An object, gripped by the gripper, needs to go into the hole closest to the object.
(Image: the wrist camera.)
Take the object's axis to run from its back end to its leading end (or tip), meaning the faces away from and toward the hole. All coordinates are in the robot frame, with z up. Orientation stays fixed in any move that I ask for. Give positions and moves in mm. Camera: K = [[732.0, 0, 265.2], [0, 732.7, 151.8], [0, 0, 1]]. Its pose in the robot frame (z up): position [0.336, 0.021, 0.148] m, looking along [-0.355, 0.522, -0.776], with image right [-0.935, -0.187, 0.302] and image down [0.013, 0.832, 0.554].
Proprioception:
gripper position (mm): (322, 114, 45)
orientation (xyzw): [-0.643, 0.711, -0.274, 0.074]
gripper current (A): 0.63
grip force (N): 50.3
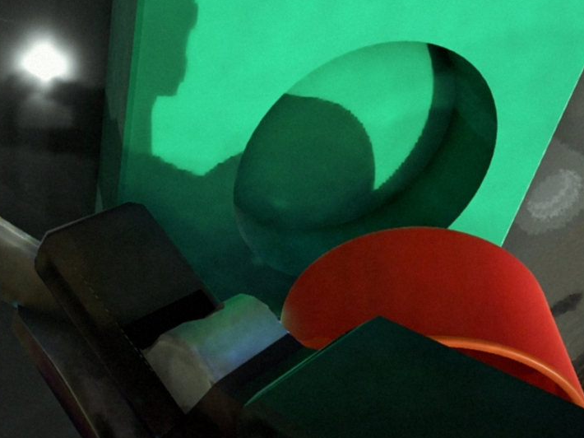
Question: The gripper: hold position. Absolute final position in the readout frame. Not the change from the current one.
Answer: (322, 114, 45)
